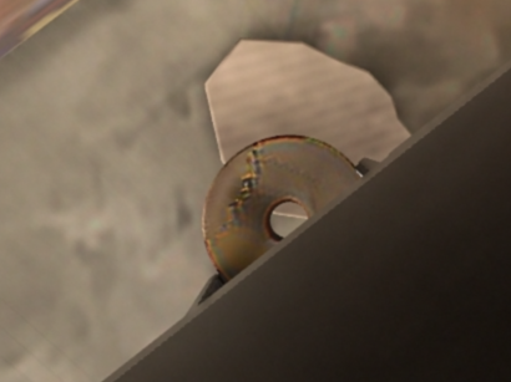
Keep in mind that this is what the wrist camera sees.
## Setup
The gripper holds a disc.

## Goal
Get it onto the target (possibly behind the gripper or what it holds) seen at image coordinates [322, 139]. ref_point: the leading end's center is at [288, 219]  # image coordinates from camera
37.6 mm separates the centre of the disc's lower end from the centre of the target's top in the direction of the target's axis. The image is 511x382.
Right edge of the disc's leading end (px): [371, 216]
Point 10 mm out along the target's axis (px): [327, 143]
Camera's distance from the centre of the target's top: 21.0 cm
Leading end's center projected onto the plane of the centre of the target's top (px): [277, 192]

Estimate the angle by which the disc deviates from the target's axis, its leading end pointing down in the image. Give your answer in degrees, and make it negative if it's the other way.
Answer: +1

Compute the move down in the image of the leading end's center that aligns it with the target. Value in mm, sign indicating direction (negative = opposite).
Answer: -26.2

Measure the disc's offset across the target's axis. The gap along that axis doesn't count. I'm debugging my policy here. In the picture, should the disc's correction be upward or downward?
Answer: Upward

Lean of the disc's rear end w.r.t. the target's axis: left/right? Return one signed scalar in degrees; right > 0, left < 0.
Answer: -7
